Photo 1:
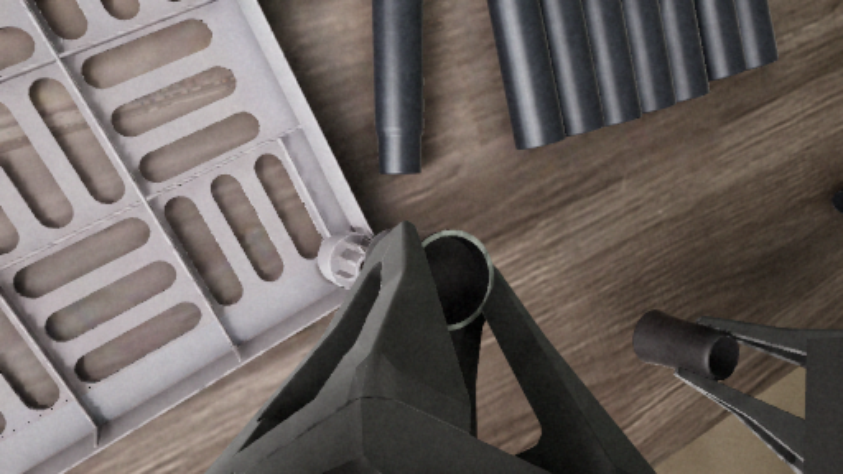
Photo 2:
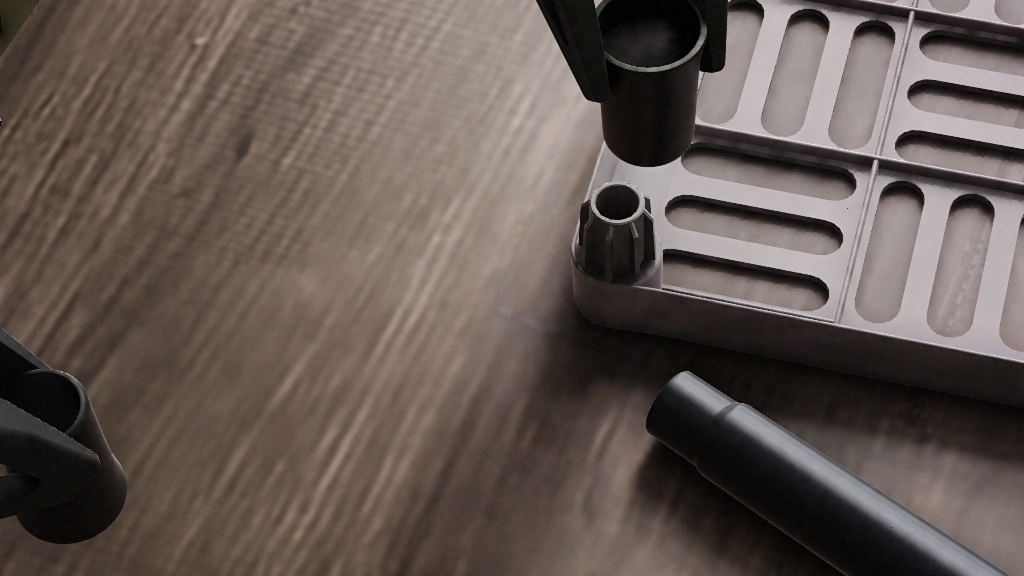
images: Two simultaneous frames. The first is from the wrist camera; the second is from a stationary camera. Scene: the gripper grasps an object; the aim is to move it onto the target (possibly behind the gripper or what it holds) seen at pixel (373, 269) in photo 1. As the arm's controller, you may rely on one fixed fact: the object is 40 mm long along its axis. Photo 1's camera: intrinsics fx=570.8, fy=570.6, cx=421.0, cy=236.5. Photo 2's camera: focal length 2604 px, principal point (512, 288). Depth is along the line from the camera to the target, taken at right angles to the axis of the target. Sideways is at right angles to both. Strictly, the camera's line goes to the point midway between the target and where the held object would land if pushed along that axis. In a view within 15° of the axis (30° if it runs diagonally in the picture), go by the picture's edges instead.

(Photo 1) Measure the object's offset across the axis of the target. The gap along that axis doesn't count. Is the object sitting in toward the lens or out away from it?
in
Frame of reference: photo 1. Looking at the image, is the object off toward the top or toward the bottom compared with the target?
It's off toward the top of the image.
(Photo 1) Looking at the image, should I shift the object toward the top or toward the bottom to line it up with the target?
Shift it toward the bottom of the image.
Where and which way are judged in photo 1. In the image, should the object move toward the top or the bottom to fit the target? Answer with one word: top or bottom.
bottom
